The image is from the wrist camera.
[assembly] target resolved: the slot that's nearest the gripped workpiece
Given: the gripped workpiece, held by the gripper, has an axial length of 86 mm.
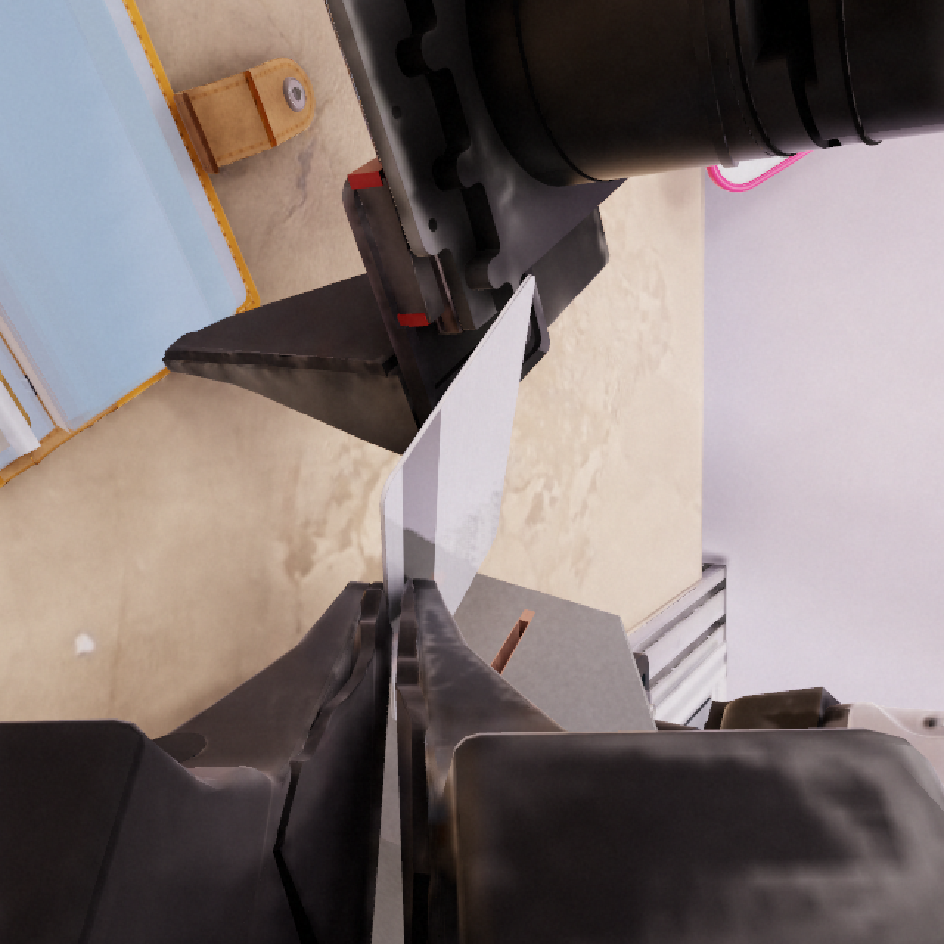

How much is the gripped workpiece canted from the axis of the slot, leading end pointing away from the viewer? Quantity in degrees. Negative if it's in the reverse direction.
16
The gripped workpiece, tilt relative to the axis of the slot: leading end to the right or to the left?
Left
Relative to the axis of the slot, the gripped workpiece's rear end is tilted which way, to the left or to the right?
Right
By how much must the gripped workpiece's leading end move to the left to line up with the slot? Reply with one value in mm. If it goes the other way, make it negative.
-7
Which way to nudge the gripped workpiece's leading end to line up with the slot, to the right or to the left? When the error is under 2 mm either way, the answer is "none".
Right
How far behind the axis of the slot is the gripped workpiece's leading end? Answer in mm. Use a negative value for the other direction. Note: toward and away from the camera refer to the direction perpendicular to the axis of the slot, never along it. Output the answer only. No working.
6
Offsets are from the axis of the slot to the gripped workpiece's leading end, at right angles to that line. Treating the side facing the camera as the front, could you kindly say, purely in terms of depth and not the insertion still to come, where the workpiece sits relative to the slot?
Behind it
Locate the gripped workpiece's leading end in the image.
[447, 623]
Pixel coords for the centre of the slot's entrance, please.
[479, 698]
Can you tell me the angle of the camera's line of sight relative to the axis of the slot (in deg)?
38 degrees
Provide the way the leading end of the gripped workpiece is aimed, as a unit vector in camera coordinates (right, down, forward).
[-0.06, 0.60, 0.79]
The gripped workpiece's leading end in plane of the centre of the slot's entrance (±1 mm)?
No
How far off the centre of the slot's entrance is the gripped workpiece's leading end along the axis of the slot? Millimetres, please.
20 mm
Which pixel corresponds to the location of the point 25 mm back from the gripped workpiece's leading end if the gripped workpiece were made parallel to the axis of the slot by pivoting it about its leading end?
[443, 543]
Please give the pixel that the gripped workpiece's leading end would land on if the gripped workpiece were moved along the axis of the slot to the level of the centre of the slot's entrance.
[450, 679]
